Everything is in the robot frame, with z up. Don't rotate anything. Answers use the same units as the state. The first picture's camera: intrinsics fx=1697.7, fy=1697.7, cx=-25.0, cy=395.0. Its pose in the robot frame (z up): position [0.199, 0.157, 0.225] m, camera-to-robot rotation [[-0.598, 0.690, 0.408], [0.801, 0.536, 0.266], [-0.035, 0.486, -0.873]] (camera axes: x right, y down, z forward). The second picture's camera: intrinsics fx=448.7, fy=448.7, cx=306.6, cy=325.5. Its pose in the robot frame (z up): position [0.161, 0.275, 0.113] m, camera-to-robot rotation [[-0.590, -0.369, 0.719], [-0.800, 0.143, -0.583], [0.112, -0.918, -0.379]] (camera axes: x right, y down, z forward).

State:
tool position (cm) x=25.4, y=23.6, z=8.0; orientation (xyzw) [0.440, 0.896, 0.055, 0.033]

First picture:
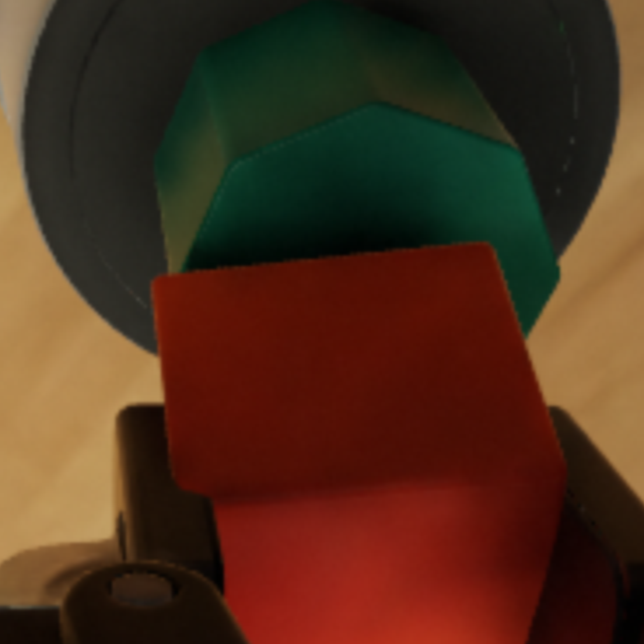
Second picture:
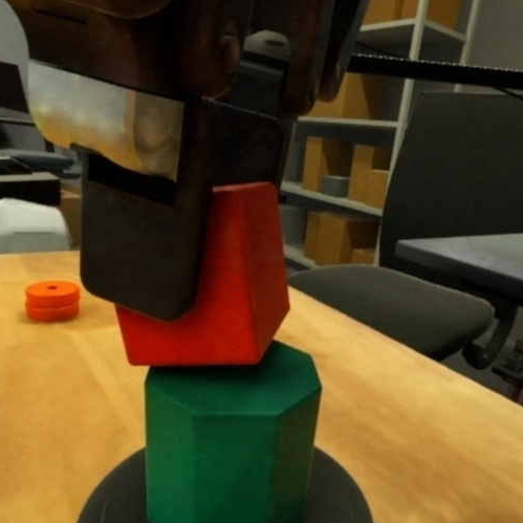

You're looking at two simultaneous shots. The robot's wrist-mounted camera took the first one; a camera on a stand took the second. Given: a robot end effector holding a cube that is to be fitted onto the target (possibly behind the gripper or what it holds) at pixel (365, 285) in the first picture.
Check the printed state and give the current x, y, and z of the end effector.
x=25.4, y=23.6, z=8.0

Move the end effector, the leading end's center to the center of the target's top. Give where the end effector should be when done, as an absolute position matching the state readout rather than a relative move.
x=24.6, y=23.5, z=7.6

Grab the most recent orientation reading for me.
[0.440, 0.896, 0.055, 0.033]

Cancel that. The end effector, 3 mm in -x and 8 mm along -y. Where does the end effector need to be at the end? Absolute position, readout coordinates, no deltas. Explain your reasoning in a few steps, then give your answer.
Now at x=25.4, y=23.6, z=8.0
Move by x=-0.3, y=-0.8, z=0.0
x: 25.4 - 0.3 = 25.1
y: 23.6 - 0.8 = 22.8
z: 8.0 + 0.0 = 8.0
Answer: x=25.1, y=22.8, z=8.0
